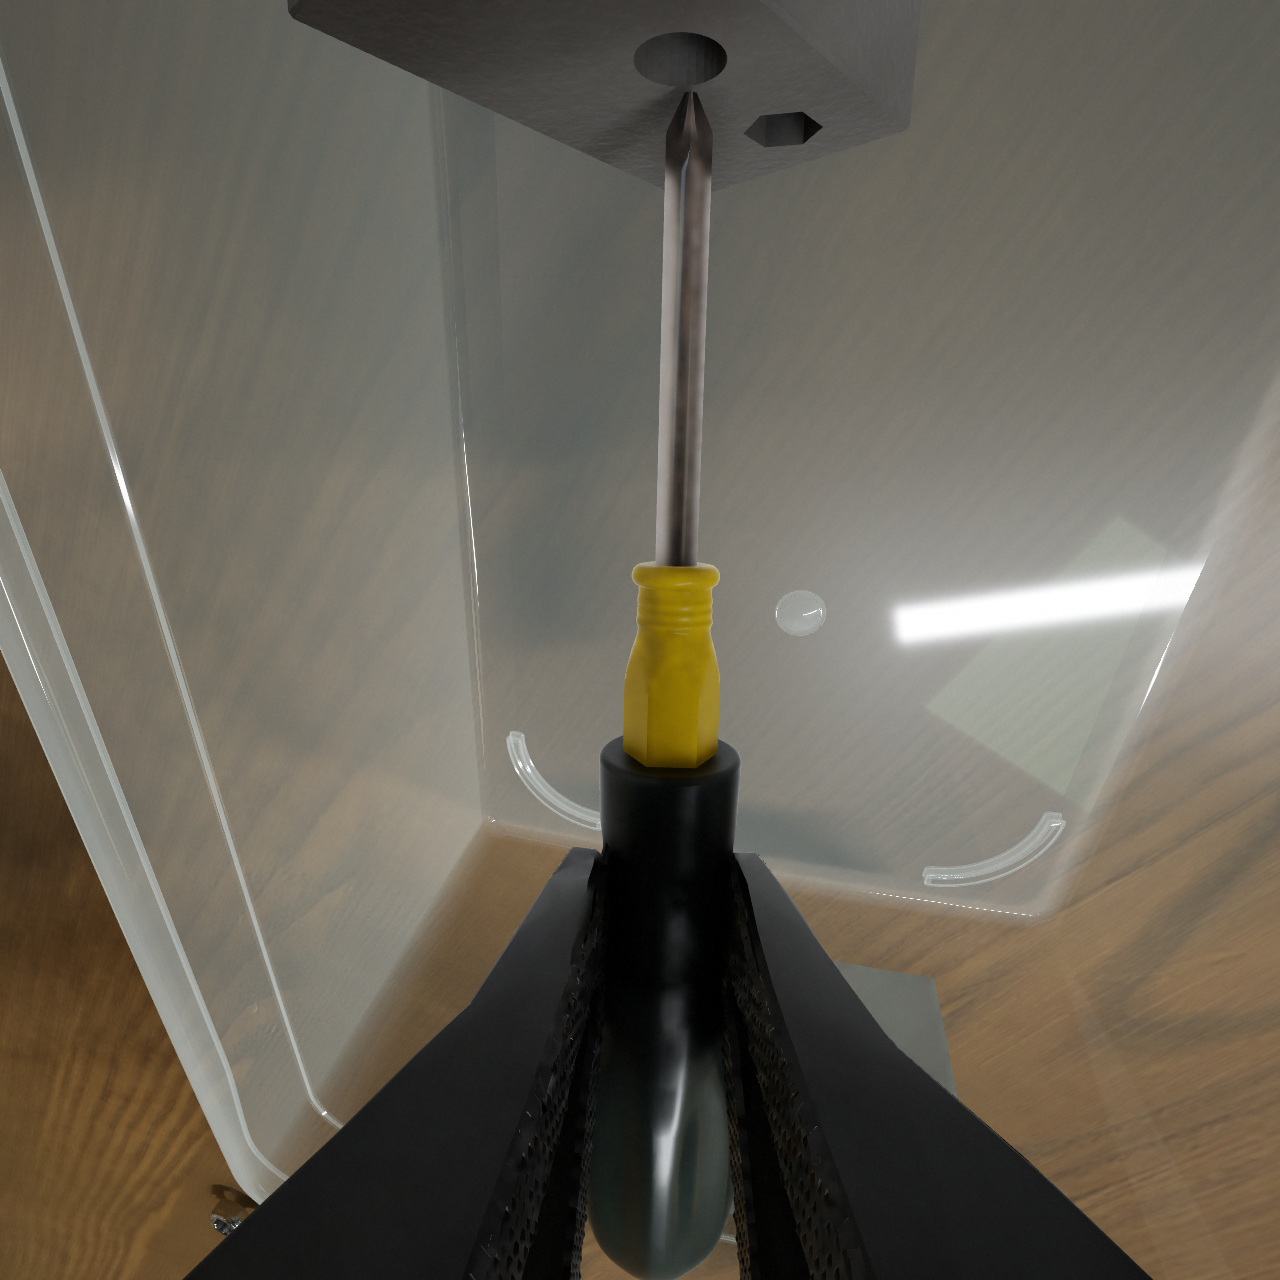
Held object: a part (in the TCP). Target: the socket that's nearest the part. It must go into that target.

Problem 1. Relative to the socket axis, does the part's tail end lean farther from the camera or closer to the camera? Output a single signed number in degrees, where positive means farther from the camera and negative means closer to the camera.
-1

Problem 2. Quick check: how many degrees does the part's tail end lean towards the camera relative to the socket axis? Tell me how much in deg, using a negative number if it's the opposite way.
+1

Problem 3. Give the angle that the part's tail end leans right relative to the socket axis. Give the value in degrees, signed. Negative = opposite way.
0

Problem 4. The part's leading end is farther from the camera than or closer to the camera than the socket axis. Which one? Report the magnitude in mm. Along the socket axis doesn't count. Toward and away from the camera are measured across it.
3.1 mm farther

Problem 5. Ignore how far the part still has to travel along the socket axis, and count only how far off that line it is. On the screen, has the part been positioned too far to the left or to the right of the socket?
It has been positioned too far to the right.

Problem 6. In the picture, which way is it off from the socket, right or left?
right

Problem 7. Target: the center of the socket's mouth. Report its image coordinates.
(680, 61)

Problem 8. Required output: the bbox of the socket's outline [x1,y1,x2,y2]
[633, 32, 727, 86]

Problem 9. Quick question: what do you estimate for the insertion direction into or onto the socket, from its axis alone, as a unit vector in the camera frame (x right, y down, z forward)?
[0.02, -0.97, -0.23]

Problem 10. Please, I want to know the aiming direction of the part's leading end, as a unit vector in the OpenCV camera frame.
[0.02, -0.98, -0.21]

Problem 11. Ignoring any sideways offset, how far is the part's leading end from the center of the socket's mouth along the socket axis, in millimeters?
1.2 mm

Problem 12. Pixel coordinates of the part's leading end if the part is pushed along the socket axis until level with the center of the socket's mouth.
(691, 78)
